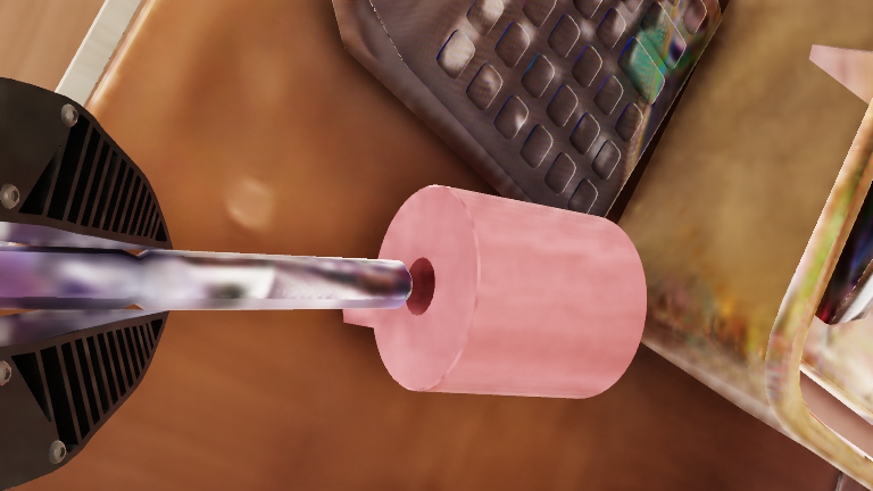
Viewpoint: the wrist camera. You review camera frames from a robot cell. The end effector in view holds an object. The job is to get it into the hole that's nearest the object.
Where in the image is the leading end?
[404, 284]

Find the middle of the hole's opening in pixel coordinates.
[419, 286]

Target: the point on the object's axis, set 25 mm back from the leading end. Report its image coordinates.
[320, 283]

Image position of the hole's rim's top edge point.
[423, 257]

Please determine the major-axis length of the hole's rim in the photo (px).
58

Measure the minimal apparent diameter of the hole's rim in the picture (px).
29

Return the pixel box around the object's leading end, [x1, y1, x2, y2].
[394, 264, 415, 304]

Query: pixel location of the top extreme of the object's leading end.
[405, 264]

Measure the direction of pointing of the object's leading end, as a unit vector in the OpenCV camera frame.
[0.84, 0.04, 0.53]

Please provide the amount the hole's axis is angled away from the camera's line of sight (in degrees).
60

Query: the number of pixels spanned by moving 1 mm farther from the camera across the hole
1.9

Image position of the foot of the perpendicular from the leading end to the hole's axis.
[411, 285]

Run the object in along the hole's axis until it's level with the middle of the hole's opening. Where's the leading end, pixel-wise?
[412, 285]

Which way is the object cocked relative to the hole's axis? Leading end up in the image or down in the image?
Up

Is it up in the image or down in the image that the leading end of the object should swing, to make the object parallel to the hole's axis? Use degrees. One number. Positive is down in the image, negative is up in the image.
5

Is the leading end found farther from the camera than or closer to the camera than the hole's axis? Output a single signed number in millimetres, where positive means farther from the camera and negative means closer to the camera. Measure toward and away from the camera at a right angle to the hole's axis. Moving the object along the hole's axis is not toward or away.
3.8

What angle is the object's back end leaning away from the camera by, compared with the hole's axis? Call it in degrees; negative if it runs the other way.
-1
